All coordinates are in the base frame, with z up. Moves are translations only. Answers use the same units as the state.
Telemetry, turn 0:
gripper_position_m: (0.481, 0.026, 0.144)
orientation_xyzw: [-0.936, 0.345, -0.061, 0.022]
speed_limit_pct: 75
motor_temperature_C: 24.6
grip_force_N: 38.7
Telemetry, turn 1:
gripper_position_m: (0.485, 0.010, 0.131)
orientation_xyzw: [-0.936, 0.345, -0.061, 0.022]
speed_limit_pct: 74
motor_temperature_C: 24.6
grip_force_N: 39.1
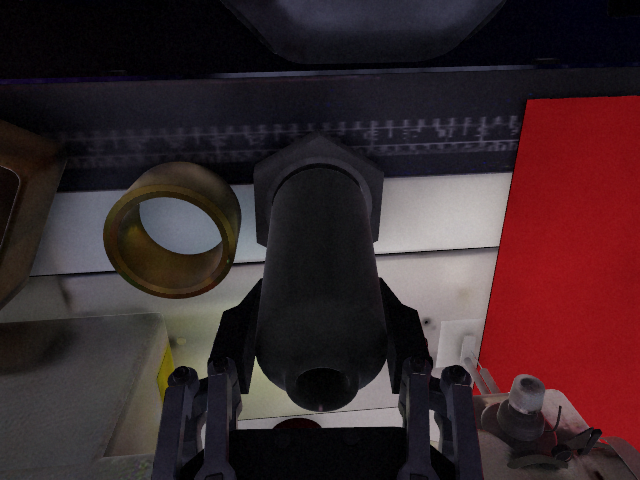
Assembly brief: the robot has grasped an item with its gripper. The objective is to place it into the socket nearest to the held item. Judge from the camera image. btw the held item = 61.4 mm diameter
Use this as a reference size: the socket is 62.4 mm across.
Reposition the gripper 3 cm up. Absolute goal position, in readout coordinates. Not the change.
(0.485, 0.010, 0.161)
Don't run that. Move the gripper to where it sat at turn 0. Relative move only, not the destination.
(-0.004, 0.016, 0.013)
